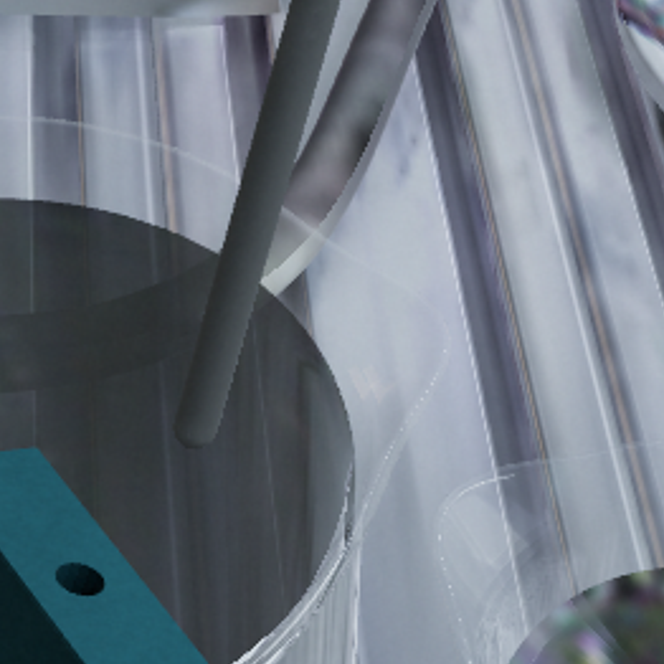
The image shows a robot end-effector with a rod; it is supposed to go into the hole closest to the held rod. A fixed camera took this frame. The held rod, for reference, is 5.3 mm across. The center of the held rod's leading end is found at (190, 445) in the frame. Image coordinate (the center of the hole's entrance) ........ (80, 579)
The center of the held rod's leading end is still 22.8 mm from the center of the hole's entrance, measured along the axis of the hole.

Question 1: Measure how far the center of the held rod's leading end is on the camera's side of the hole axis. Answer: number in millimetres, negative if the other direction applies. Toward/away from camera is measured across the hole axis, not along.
-1
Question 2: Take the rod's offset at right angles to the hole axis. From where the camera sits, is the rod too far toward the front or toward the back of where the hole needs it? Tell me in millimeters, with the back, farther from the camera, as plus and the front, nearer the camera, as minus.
+1 mm
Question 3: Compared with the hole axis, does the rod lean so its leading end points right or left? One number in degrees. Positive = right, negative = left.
6
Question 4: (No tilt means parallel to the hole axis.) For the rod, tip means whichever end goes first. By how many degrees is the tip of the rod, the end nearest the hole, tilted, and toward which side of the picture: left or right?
6° to the right
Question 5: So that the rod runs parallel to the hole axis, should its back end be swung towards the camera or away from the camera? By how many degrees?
1° towards
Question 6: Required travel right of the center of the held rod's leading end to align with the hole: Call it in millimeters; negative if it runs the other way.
-6
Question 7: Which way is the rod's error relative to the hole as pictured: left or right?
Right
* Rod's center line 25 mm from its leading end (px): (241, 265)
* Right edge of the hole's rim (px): (104, 588)
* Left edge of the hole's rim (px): (55, 570)
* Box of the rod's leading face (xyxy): [170, 434, 210, 456]
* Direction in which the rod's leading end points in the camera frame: [-0.31, 0.90, 0.32]
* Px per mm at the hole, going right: 8.2
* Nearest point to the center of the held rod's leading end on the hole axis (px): (141, 430)
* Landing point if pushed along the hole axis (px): (128, 592)
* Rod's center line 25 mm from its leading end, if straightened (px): (262, 274)
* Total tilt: 6°
